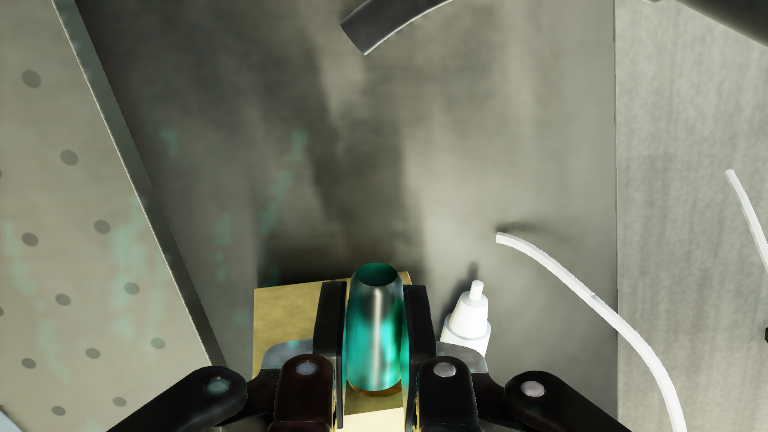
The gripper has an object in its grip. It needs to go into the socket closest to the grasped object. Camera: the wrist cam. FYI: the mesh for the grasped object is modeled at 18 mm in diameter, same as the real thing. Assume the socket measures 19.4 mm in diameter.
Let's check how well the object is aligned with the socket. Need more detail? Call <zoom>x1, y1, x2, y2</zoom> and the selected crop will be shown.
<zoom>290, 230, 480, 420</zoom>
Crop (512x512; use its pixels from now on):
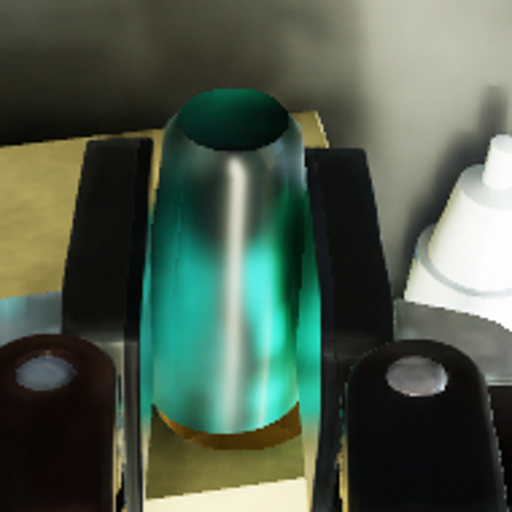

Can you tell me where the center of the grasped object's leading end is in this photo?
(224, 373)

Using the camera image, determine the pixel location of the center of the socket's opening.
(241, 385)

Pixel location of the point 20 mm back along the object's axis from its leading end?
(225, 229)

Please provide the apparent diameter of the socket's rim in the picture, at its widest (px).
177

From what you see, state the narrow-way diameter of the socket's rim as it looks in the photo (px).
124

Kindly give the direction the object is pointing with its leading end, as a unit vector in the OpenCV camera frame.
[-0.01, 0.86, 0.51]

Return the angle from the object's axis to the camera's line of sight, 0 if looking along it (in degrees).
46

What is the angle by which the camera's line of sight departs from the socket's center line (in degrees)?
46

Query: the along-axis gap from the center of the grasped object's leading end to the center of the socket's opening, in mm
2

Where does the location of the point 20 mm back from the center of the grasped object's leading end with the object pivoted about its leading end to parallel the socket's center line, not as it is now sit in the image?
(218, 229)

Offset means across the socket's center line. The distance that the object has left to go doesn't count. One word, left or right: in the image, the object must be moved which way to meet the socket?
right

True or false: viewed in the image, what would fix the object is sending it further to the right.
True

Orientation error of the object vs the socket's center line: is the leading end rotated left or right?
left

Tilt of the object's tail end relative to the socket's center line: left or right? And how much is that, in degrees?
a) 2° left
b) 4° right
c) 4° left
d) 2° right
d

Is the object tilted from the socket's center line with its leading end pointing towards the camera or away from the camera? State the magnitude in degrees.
0°

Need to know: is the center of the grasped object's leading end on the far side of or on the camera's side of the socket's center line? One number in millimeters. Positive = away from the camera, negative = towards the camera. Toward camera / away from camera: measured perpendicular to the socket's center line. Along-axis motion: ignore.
0

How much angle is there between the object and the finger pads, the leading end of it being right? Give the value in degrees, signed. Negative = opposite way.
+1
